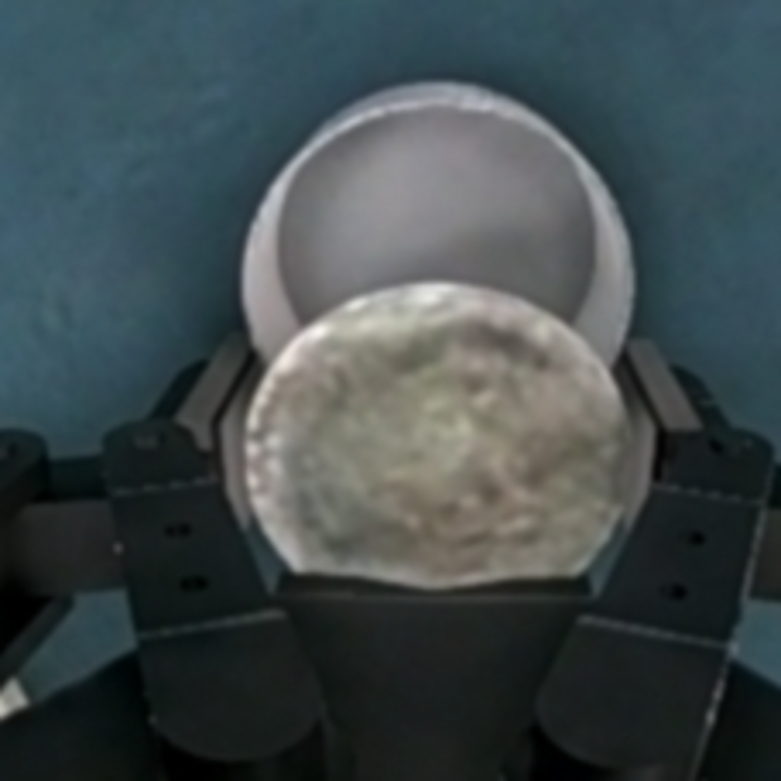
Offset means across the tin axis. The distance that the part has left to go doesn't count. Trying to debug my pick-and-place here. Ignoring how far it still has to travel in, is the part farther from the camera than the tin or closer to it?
Farther
